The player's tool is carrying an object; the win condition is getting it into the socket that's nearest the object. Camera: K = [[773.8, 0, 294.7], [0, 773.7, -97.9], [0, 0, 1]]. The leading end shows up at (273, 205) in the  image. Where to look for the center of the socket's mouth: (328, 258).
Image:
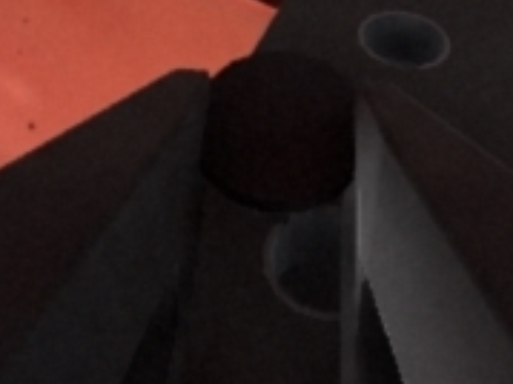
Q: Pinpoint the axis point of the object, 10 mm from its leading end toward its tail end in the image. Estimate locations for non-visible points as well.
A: (278, 141)

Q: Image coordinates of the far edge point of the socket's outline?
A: (331, 210)

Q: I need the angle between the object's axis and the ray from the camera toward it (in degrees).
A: 29

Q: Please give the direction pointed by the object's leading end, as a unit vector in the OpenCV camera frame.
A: [-0.07, 0.77, 0.64]

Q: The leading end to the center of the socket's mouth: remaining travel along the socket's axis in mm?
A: 8.3 mm

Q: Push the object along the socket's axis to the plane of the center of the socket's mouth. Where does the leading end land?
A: (268, 266)

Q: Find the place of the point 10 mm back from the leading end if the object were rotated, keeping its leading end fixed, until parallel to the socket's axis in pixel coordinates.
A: (279, 121)

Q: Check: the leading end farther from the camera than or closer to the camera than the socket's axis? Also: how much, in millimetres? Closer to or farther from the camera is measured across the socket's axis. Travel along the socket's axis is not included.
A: 1.8 mm closer

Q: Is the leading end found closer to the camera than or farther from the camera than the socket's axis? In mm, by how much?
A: 1.8 mm closer

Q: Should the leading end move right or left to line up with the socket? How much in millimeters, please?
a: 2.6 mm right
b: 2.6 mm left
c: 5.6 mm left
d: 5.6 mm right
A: d

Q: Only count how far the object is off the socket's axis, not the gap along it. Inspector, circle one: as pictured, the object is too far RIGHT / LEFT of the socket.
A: Left

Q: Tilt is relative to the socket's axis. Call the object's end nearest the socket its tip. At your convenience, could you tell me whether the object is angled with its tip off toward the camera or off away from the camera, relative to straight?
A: Away
